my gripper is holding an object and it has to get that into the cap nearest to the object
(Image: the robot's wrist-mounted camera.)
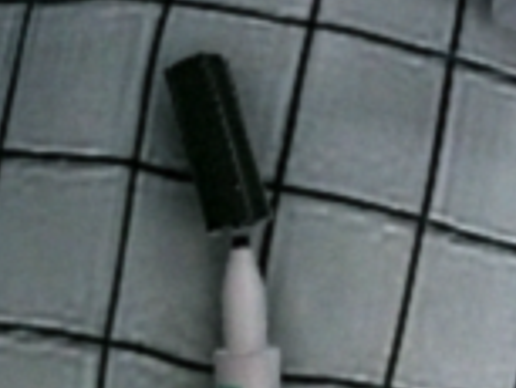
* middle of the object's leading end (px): x=240, y=235
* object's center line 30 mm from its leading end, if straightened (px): x=272, y=357

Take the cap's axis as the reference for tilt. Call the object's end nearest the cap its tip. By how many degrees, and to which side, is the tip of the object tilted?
12° to the right

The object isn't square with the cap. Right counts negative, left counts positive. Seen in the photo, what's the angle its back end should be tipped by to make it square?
-12°
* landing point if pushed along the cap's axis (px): x=237, y=227
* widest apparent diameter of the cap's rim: 44 px
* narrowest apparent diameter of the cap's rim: 4 px
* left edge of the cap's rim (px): x=218, y=232
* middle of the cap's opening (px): x=240, y=226
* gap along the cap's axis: 2 mm
